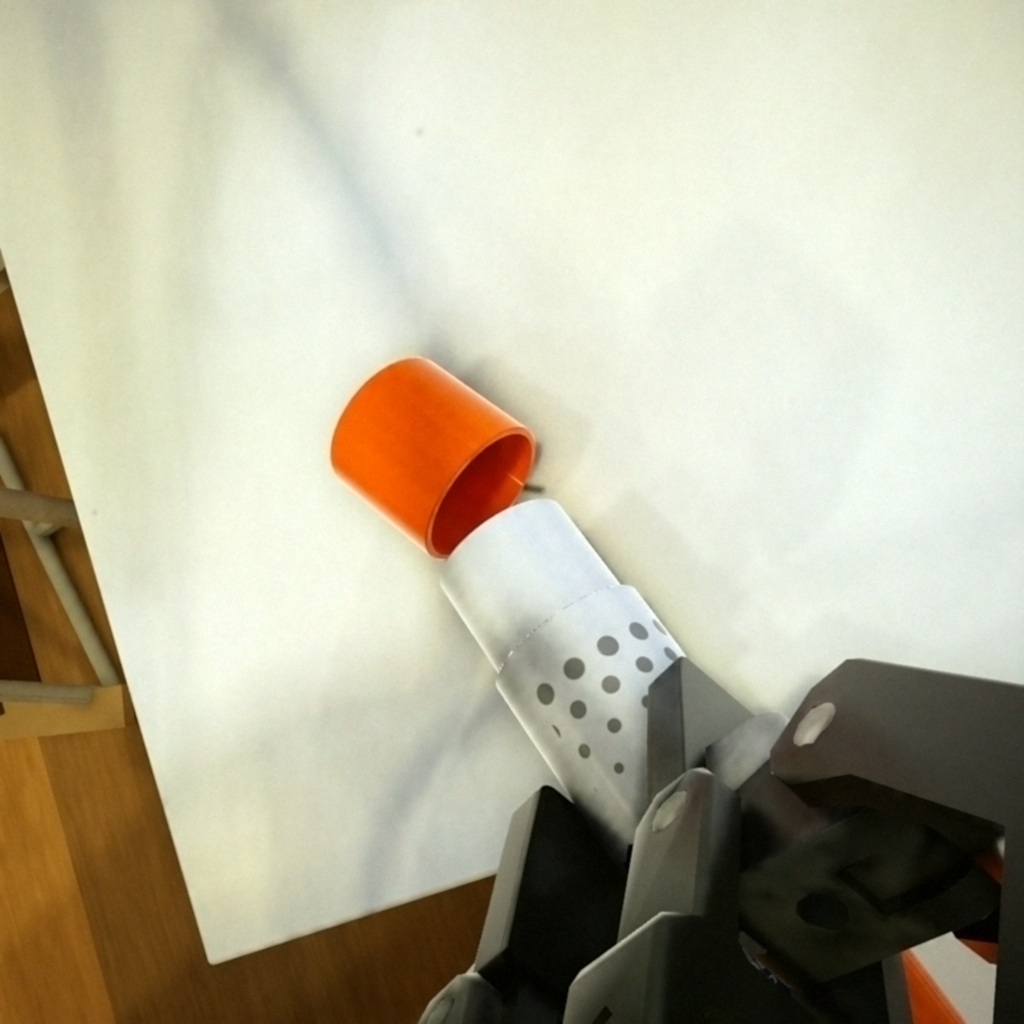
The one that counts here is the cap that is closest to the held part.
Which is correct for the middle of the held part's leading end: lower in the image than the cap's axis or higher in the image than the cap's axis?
Lower
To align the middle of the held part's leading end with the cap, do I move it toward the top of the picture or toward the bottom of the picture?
Up
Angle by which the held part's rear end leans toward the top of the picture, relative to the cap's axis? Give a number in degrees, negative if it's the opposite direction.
-15
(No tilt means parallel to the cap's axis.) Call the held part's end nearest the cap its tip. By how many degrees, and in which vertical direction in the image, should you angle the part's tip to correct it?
15° down
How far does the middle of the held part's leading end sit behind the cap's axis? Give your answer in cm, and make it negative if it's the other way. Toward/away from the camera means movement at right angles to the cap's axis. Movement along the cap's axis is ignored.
-0.24
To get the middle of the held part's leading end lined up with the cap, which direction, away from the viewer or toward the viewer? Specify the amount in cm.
Away, 0.24 cm
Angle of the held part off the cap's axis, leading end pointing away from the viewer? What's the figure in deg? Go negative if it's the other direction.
3
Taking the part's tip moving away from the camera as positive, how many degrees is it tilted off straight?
3°
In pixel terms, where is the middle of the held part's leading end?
(501, 547)
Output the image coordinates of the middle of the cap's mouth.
(482, 495)
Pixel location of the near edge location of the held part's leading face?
(477, 528)
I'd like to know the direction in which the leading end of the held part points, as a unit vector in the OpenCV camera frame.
[-0.54, -0.73, 0.42]
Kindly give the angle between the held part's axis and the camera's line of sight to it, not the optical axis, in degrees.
66°
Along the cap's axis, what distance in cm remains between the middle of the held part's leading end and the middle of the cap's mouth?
0.95 cm
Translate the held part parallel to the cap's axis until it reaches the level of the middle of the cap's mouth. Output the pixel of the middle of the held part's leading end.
(460, 515)
